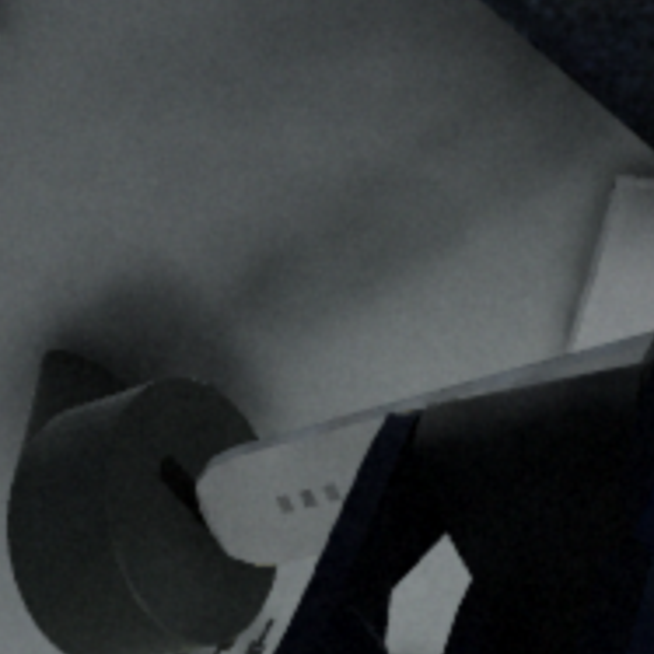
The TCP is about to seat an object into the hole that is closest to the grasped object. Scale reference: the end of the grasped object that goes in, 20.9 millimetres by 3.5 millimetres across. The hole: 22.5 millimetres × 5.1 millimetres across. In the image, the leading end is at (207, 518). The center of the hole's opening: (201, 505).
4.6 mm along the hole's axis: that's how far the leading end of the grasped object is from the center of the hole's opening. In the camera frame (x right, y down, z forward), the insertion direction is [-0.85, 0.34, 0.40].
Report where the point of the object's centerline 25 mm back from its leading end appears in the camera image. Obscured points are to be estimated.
(333, 488)
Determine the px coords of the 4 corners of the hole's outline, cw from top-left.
(166, 450), (243, 535), (235, 559), (156, 474)
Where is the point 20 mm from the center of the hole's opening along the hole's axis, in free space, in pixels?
(297, 478)
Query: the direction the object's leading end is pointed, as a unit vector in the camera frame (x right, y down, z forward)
[-0.85, 0.32, 0.42]
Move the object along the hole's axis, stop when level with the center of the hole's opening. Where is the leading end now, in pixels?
(185, 524)
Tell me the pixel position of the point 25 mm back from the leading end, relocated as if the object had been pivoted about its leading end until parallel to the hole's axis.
(332, 483)
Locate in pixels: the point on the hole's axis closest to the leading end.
(222, 499)
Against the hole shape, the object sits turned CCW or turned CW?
CW
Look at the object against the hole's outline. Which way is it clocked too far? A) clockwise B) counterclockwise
A
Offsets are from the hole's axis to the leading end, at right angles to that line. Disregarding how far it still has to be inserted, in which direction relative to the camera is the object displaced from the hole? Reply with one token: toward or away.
toward
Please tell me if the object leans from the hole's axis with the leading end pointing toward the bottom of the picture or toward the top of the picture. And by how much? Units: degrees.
Up, 2°
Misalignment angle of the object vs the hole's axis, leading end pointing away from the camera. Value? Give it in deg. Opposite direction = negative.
0
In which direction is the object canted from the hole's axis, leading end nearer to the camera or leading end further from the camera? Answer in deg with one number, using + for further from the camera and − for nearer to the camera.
0
